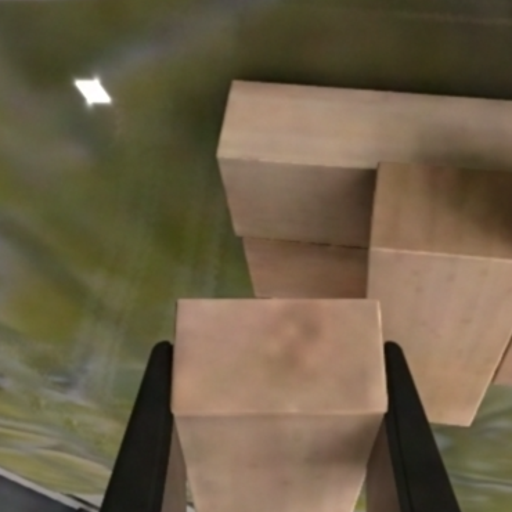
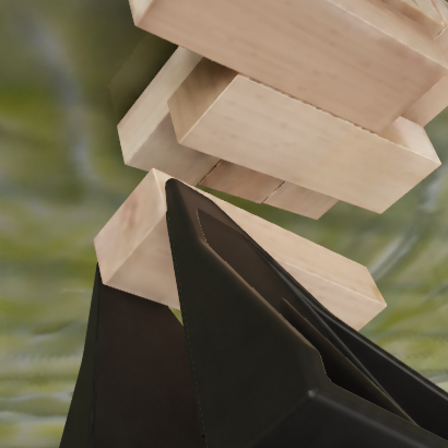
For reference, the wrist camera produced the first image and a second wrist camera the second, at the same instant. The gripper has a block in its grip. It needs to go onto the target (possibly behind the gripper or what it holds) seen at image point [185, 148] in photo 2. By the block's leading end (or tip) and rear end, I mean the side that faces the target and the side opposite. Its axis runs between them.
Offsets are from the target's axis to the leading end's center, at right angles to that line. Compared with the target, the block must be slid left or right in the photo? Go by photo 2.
Left
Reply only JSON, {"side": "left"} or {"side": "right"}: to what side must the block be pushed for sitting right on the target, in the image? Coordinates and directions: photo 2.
{"side": "left"}
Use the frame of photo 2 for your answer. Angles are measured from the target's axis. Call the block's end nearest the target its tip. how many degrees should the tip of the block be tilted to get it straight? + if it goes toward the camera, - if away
+9°
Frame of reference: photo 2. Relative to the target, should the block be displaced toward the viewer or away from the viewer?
Toward the viewer
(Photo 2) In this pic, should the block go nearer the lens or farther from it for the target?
Nearer
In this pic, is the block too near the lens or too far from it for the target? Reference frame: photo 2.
Too far
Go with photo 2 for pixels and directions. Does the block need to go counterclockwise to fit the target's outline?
Yes
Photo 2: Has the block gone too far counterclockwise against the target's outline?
No
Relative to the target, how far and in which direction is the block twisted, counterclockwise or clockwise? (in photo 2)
It's twisted 4° clockwise.
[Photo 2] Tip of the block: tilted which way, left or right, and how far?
4° to the left
